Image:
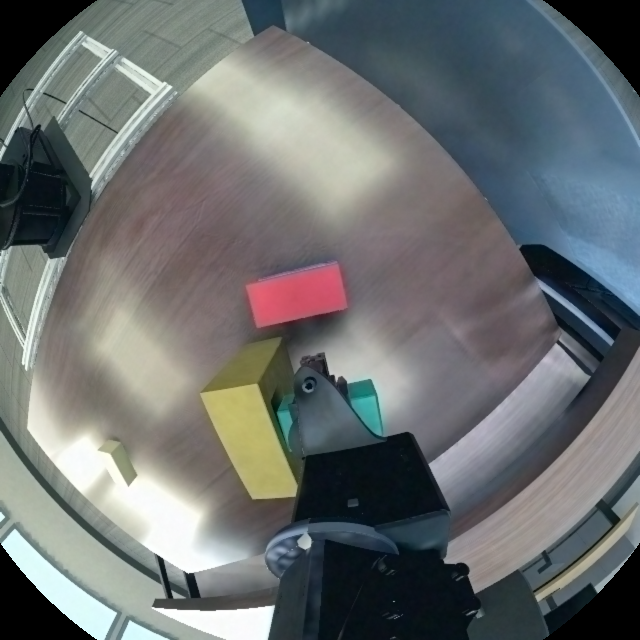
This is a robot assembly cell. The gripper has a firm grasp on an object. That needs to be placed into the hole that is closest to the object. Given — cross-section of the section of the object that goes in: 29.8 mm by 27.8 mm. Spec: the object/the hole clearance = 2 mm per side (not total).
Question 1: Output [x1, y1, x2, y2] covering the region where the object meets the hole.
[240, 370, 400, 530]
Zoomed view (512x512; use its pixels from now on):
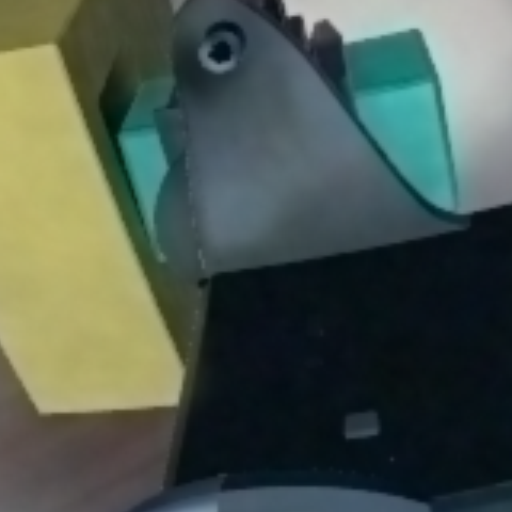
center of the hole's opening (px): (136, 134)
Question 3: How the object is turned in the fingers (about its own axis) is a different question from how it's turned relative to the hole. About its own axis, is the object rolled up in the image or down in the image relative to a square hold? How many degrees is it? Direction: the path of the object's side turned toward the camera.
up, 1 deg
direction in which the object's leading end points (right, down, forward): [-0.97, 0.21, 0.08]
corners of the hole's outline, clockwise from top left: (125, 30), (167, 159), (150, 245), (97, 102)
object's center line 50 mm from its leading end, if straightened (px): (391, 121)
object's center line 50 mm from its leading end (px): (392, 125)
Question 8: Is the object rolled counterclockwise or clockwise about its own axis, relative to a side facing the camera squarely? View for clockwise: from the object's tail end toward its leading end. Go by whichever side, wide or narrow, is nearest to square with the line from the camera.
counterclockwise
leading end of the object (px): (147, 168)
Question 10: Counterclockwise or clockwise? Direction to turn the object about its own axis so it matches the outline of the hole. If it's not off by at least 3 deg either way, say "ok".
counterclockwise
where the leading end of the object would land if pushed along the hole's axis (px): (142, 169)
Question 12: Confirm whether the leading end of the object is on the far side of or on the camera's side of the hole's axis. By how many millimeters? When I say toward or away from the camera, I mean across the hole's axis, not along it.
Can't tell exactly from this view: somewhere between 9.0 mm to the camera's side and 2.0 mm to the far side. A closer look or another angle would help.
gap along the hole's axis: 1.0 mm
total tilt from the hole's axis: 1 deg
